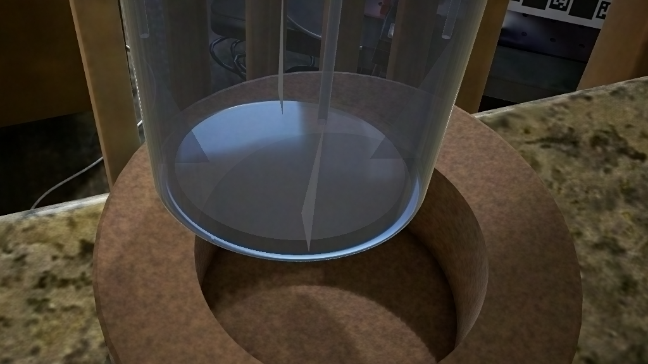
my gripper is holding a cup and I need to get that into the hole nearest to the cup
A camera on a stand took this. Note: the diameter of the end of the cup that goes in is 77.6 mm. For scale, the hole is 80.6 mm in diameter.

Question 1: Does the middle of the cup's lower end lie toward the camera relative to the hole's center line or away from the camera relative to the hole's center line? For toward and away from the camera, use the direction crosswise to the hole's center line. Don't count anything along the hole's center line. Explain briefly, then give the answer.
Lower end at [290, 171], hole at [343, 246]
Gap along the axis ≈ 15.6 mm
Pushed straight in, it lands at [286, 204]
Its miss has a component of 32.2 px away from the camera
Scale that way ≈ 3.01 px/mm
Offset = 32.2 / 3.01 = 10.7 mm
Answer: Away
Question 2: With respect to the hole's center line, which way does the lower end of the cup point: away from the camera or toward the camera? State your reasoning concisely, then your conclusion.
If it were straight, the cup would be seen about 37° from end-on
It's seen about 53° from end-on
Its back end leans 53 - 37 = 16° away from the camera, so its lower end points toward the camera
Answer: Toward
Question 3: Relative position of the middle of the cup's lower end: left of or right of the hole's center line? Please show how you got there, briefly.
Lower end at [290, 171], hole at [343, 246]
Gap along the axis ≈ 15.6 mm
Pushed straight in, it lands at [286, 204]
Its miss has a component of 62.8 px left
Scale that way ≈ 3.6 px/mm
Offset = 62.8 / 3.6 = 17.4 mm
Answer: Left
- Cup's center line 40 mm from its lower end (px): [300, 36]
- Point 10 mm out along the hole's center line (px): [348, 226]
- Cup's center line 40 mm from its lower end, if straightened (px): [302, 65]
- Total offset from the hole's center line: 20.5 mm
